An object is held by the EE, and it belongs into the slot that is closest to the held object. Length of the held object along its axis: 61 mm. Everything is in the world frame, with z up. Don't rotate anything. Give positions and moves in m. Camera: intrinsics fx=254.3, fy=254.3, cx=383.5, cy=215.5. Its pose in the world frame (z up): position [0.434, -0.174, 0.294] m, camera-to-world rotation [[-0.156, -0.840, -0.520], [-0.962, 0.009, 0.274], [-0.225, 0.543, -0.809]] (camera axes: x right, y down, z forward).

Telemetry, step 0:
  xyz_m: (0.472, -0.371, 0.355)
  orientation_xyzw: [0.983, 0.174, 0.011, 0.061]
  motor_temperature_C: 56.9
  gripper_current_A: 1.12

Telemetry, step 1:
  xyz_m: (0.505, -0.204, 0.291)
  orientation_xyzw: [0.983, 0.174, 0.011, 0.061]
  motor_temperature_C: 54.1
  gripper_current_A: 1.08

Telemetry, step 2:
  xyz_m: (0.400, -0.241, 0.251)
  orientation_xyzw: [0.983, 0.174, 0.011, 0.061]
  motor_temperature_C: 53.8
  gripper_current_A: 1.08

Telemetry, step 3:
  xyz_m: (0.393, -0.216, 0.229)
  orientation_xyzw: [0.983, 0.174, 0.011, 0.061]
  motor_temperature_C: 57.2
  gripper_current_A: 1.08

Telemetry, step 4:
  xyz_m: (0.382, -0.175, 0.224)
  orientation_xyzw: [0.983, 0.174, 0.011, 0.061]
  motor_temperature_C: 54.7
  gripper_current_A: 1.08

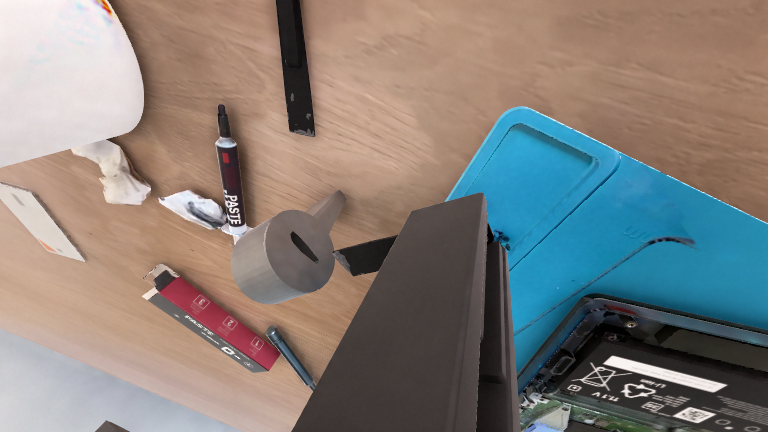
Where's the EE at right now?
(0.382, -0.175, 0.224)
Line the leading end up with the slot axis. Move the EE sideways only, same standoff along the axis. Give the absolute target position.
(0.393, -0.170, 0.221)
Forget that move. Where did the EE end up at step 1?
(0.505, -0.204, 0.291)
